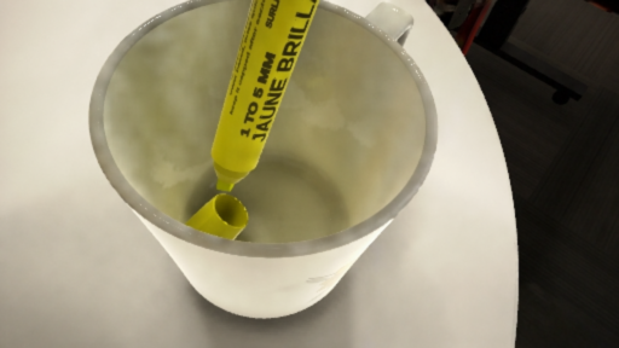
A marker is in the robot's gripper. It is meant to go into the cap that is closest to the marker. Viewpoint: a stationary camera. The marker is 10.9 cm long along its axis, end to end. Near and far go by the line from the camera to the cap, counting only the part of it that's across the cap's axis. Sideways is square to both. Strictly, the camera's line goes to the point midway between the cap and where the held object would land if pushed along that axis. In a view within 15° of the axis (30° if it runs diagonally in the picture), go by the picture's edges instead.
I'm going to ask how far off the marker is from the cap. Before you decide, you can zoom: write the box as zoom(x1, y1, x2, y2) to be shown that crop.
zoom(140, 100, 320, 280)
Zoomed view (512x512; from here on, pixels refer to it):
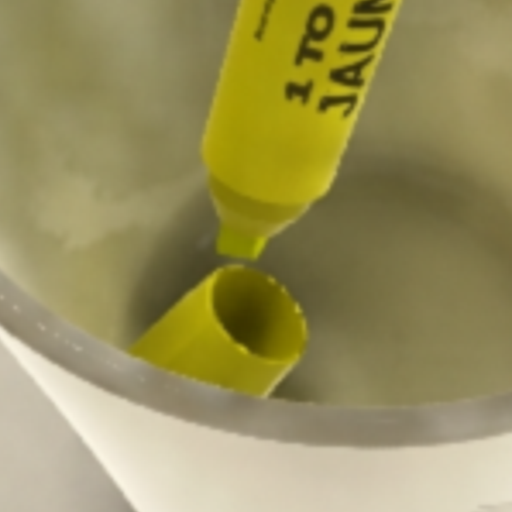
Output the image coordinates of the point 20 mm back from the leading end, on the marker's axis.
[272, 132]
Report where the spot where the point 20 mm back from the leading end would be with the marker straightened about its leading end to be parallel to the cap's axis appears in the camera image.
[326, 160]
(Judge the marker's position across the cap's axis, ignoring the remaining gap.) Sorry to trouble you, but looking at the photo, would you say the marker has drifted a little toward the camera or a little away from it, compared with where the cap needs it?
toward
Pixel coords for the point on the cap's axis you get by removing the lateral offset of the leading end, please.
[288, 284]
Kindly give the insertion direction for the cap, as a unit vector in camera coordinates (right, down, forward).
[-0.65, 0.60, 0.46]
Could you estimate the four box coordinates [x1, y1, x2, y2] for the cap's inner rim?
[211, 268, 303, 360]
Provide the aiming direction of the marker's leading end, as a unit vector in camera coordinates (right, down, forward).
[-0.35, 0.76, 0.55]
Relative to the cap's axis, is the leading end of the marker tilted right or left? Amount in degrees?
20 deg right
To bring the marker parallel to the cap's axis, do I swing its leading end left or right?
left
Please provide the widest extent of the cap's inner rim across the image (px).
110
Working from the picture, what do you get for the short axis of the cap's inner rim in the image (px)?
70
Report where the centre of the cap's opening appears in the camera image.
[258, 313]
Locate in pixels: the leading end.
[231, 258]
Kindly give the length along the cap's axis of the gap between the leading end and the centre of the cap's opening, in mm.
6.9
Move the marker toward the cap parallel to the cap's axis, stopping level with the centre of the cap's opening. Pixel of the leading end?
[202, 289]
